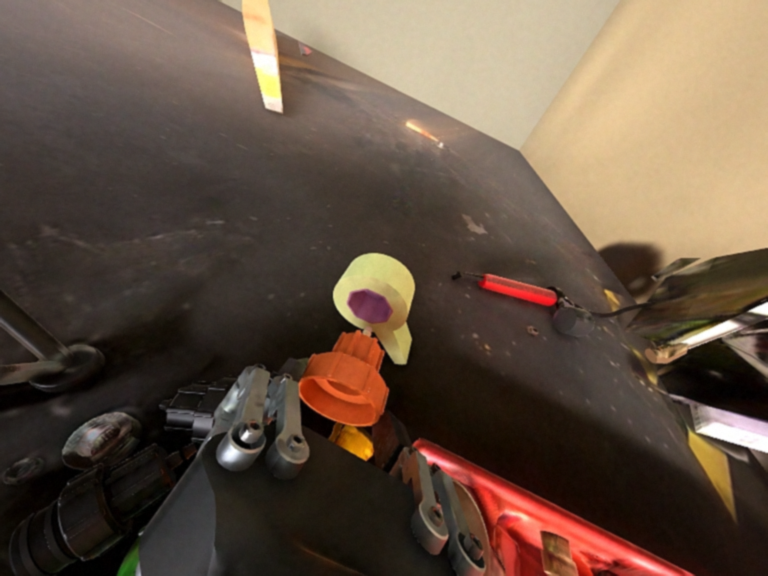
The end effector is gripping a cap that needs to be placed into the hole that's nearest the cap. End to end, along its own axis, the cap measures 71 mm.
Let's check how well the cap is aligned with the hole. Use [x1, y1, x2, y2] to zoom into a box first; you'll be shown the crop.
[260, 240, 470, 450]
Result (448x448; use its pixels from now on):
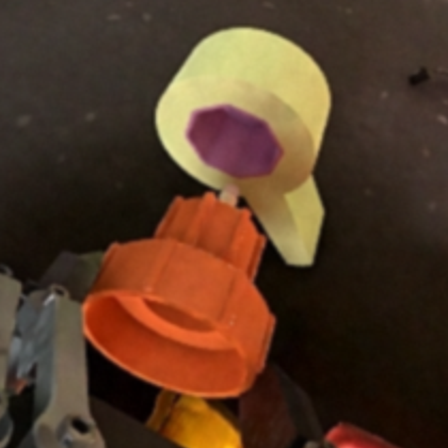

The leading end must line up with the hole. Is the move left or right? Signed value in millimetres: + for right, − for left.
-8.0

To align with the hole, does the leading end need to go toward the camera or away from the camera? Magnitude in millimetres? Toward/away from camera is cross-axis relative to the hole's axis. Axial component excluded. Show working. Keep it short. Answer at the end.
Leading end at [232, 188], hole at [232, 143]
Gap along the axis ≈ 18.5 mm
Pushed straight in, it lands at [245, 158]
Its miss has a component of 8.4 px away from the camera
Scale that way ≈ 1.42 px/mm
Offset = 8.4 / 1.42 = 5.9 mm
Answer: toward, 5.9 mm

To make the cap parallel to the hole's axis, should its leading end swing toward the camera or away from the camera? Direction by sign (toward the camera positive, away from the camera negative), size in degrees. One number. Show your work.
Leading end at [232, 188]
50 mm back along its center line: [188, 290]
If it were straight, that would be at [187, 295]
The difference has a component of 4.7 px toward the camera
At about 1.23 px/mm, that's 4.7 / 1.23 = 3.8 mm
Its rear end leans asin(3.8 / 50) = 4° that way, so its leading end points away from the camera
Answer: 4
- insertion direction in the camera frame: [0.27, -0.63, 0.73]
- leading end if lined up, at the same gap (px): [218, 173]
